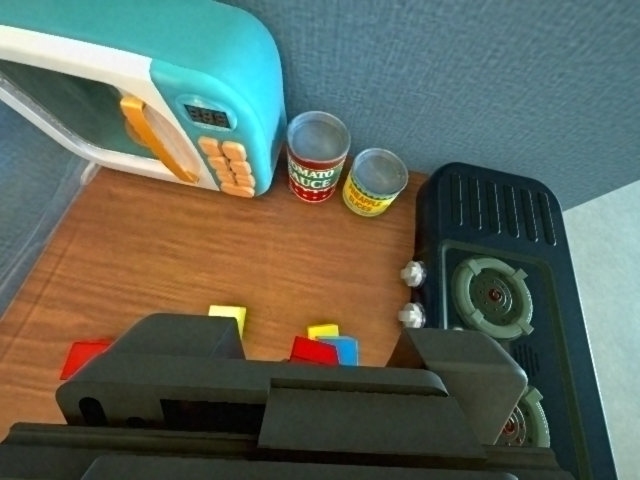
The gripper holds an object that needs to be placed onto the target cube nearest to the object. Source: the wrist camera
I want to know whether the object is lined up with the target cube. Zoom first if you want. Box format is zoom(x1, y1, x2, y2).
zoom(240, 280, 390, 430)
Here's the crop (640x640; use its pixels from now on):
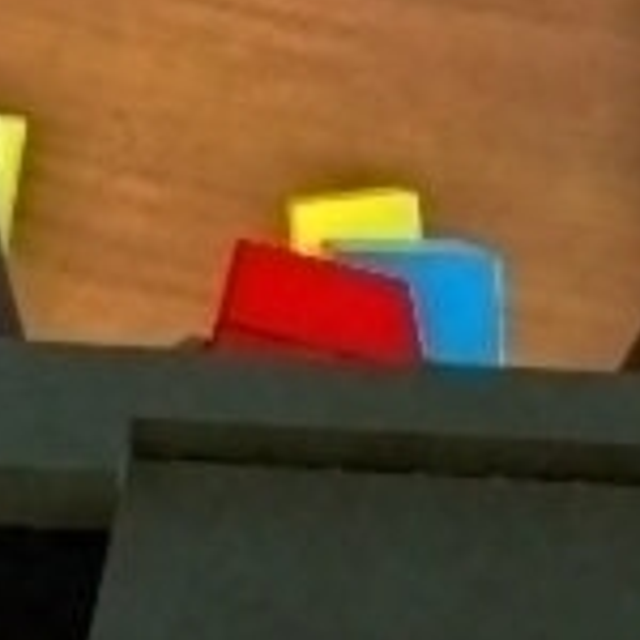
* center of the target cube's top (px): (418, 346)

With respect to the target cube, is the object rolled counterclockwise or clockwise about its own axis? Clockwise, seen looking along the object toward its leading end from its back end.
clockwise

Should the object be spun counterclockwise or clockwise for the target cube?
Counterclockwise
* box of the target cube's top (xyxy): [328, 250, 505, 446]

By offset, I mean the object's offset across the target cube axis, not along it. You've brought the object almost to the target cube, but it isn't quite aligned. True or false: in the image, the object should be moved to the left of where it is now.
False

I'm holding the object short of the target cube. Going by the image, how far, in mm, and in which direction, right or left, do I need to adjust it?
19.9 mm, right

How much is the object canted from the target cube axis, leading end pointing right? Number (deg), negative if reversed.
5
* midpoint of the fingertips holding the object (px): (292, 366)
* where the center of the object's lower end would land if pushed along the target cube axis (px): (299, 343)

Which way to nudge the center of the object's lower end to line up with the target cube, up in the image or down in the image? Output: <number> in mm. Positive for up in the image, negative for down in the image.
-0.8
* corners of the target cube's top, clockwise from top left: (334, 250), (501, 254), (505, 446), (328, 445)

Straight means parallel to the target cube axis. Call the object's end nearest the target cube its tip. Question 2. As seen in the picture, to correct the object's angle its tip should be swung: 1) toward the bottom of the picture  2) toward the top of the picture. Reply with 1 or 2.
1

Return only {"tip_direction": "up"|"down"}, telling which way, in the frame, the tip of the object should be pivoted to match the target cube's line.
{"tip_direction": "down"}
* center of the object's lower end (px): (301, 350)
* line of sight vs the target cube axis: 14°
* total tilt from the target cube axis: 16°
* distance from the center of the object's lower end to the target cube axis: 20.0 mm
